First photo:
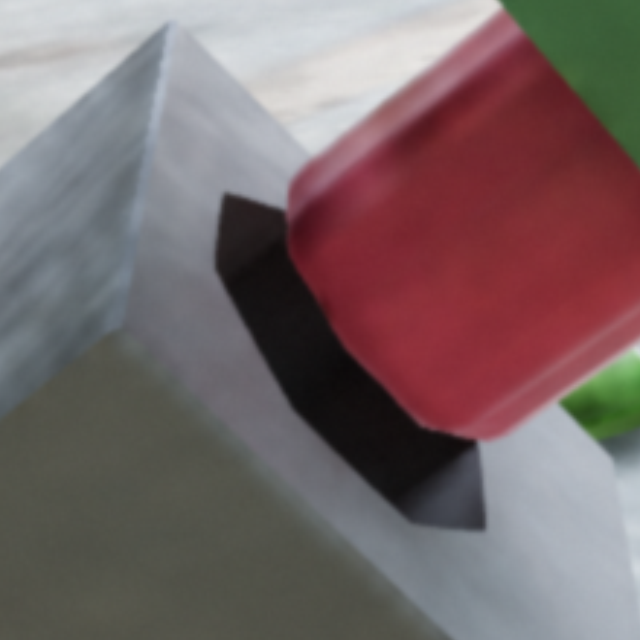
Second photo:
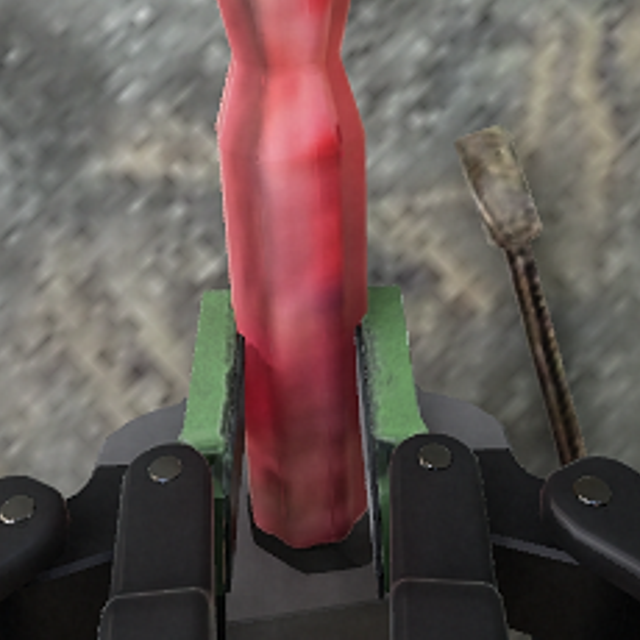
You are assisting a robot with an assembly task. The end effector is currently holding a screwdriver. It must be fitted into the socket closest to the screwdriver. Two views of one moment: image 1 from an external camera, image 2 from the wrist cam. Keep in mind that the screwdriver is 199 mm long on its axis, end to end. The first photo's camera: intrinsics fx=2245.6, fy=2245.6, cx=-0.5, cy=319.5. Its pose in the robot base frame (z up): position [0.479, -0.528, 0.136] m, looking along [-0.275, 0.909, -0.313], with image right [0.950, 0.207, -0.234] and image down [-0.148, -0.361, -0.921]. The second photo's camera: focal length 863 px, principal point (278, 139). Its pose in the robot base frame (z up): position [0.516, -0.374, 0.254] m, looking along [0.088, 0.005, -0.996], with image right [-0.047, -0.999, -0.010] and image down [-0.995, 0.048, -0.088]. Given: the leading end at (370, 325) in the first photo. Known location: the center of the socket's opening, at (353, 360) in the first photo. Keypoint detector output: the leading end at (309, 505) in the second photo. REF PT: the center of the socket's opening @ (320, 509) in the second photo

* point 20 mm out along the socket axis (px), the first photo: (580, 191)
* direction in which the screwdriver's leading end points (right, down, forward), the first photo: [-0.72, 0.58, 0.38]
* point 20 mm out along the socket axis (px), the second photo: (322, 432)
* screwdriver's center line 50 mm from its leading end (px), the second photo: (295, 291)
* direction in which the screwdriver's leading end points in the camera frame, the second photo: [0.06, 0.91, 0.41]
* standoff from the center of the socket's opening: 2 mm
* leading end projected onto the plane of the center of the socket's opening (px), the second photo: (309, 512)
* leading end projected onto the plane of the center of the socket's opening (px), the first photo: (350, 340)
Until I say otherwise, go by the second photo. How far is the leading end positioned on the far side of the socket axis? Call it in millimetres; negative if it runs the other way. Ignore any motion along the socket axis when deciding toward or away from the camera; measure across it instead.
-1
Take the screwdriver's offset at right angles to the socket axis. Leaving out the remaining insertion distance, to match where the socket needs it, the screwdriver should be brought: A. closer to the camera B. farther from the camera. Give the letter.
B
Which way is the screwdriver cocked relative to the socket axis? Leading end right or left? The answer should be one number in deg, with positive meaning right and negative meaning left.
+4
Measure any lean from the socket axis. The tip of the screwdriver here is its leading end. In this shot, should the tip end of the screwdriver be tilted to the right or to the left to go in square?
It should be tilted to the left.
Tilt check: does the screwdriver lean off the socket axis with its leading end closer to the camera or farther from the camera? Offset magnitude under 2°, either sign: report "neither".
neither
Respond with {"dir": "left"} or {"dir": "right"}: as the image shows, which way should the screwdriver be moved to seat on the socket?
{"dir": "right"}
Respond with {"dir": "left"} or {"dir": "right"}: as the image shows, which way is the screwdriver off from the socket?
{"dir": "left"}
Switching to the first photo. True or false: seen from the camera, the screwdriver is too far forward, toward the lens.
False
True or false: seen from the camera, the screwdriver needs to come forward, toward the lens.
True
